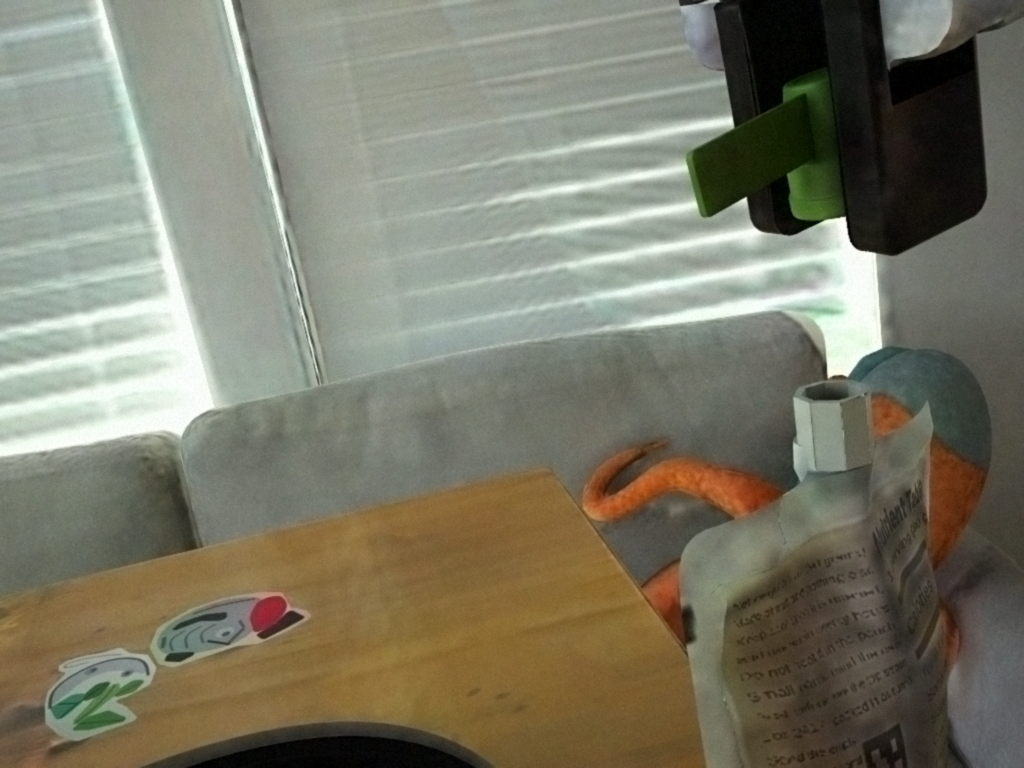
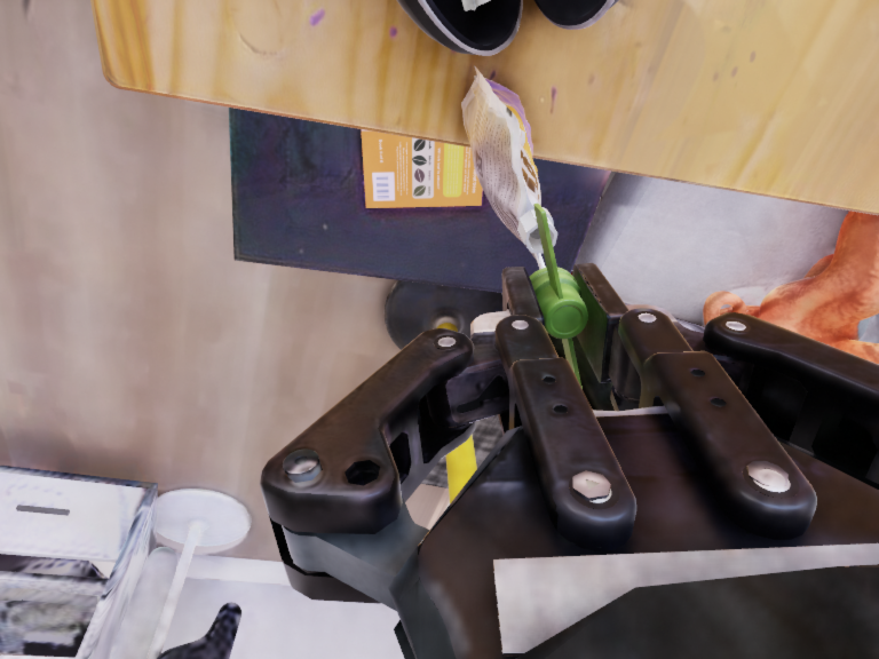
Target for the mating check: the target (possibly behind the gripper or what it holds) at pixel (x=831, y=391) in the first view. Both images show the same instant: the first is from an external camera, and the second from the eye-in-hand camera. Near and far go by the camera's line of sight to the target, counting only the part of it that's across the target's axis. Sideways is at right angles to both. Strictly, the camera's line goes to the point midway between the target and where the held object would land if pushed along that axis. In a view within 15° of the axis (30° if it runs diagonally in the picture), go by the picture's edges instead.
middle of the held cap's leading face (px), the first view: (852, 200)
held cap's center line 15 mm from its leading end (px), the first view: (832, 105)
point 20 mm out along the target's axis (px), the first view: (821, 274)
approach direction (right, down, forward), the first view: [0.17, 0.95, 0.28]
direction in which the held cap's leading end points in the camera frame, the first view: [0.32, 0.89, 0.32]
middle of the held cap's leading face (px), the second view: (548, 292)
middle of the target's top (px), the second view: (541, 238)
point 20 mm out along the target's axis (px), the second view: (555, 266)
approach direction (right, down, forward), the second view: [-0.09, -0.59, 0.80]
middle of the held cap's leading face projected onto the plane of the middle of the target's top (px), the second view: (526, 246)
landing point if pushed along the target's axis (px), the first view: (866, 392)
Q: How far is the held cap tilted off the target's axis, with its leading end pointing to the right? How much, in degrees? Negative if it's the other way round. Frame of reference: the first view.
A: 7
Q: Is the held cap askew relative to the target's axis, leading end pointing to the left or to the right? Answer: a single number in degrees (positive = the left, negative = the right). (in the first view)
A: -7
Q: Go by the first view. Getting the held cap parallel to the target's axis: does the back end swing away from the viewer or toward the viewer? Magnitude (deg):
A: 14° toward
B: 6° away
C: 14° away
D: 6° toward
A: B
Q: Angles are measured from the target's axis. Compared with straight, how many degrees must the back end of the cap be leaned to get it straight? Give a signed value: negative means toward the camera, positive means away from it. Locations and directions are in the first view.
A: +6°
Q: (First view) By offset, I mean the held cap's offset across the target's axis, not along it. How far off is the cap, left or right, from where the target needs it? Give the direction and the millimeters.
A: 5.5 mm right
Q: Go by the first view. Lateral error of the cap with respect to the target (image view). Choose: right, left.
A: Right
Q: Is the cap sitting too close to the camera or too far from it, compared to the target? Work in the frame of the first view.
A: Too close
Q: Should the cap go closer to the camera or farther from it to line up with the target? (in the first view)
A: Farther
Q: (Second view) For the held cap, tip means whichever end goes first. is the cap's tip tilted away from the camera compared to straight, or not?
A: yes
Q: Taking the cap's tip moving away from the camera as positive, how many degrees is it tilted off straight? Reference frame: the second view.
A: 8°
